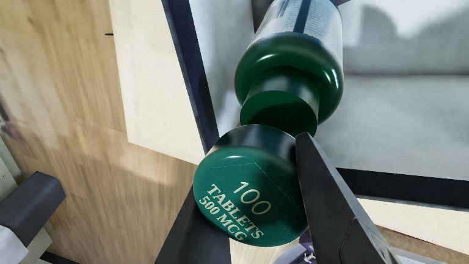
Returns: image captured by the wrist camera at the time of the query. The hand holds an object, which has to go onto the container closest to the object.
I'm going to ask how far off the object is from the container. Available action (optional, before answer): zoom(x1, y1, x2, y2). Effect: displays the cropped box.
zoom(190, 20, 380, 210)
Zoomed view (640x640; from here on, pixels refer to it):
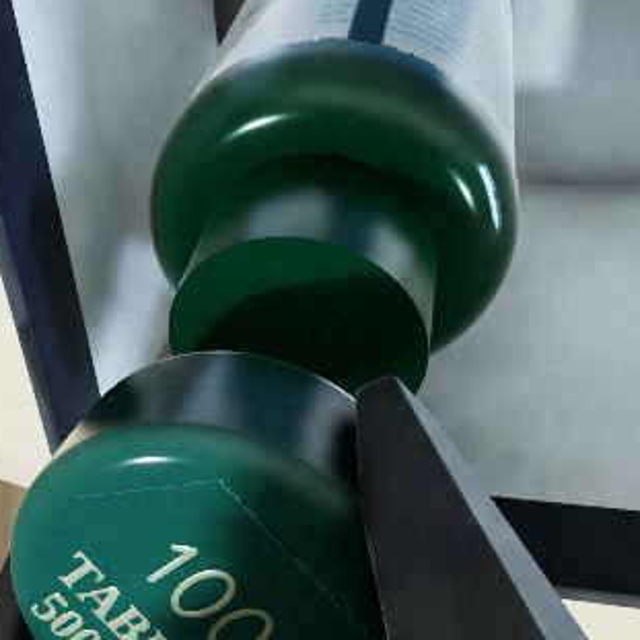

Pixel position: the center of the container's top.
(293, 348)

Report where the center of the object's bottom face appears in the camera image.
(239, 511)

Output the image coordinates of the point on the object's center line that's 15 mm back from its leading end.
(203, 599)

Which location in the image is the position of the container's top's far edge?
(269, 438)

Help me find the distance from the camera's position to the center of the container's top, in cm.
11.5 cm

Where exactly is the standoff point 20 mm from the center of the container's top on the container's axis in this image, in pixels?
(263, 466)

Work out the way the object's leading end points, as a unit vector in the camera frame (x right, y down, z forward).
[0.31, -0.44, 0.84]

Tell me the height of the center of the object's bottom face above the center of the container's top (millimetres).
20.2 mm

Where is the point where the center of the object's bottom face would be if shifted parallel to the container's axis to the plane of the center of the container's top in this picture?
(271, 392)

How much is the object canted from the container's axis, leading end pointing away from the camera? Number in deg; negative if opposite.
12.4

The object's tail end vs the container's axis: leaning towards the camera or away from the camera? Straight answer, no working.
Towards

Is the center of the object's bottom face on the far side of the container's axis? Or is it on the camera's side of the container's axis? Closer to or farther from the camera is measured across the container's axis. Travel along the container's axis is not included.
Far side

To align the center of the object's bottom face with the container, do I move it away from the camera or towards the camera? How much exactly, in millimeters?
Towards, 7.7 mm

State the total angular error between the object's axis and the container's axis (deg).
13.2°

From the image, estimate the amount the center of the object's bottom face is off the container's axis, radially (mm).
7.8 mm
